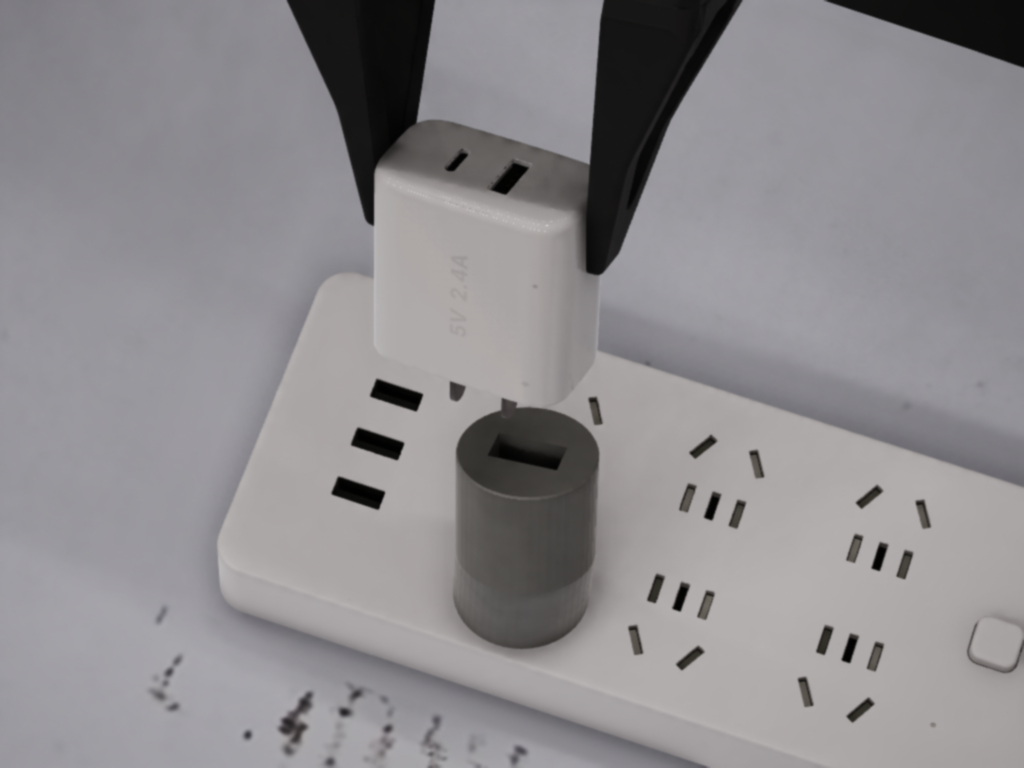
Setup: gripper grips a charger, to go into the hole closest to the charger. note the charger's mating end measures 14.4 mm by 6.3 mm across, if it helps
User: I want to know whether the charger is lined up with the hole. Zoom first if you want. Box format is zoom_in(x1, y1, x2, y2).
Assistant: zoom_in(320, 160, 700, 540)
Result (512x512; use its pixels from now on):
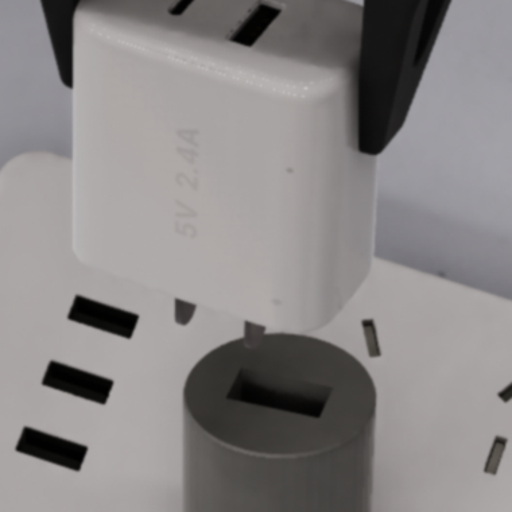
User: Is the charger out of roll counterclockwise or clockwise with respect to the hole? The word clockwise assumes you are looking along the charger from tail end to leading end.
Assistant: clockwise
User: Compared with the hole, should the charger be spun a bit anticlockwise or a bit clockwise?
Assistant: anticlockwise
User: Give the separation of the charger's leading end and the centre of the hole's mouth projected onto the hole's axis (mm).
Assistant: 14.7 mm
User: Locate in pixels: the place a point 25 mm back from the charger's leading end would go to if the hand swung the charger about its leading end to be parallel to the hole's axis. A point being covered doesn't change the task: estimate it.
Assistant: (221, 215)
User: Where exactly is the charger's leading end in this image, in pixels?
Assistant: (220, 332)
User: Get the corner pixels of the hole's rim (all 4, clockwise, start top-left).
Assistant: (241, 367), (333, 387), (318, 418), (225, 398)
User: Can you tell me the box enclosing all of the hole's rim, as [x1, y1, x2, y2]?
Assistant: [225, 367, 333, 418]
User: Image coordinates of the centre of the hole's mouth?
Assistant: (279, 392)
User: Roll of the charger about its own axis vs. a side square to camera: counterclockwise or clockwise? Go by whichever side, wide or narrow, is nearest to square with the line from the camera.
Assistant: clockwise
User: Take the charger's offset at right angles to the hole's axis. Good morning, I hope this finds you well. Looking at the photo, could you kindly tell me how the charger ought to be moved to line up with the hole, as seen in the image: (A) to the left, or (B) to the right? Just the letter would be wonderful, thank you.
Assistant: B
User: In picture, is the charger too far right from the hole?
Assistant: No
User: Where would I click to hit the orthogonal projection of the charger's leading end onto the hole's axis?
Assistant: (281, 325)
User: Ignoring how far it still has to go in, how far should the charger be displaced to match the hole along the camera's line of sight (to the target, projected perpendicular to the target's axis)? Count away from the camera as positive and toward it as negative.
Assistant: +2.1 mm
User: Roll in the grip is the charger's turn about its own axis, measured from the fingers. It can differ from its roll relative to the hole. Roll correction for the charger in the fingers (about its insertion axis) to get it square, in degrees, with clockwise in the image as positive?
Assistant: -8°
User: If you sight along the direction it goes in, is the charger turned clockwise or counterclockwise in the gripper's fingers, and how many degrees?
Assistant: Clockwise, 8 degrees
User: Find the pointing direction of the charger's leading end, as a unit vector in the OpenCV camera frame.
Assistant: [-0.02, 0.78, 0.62]
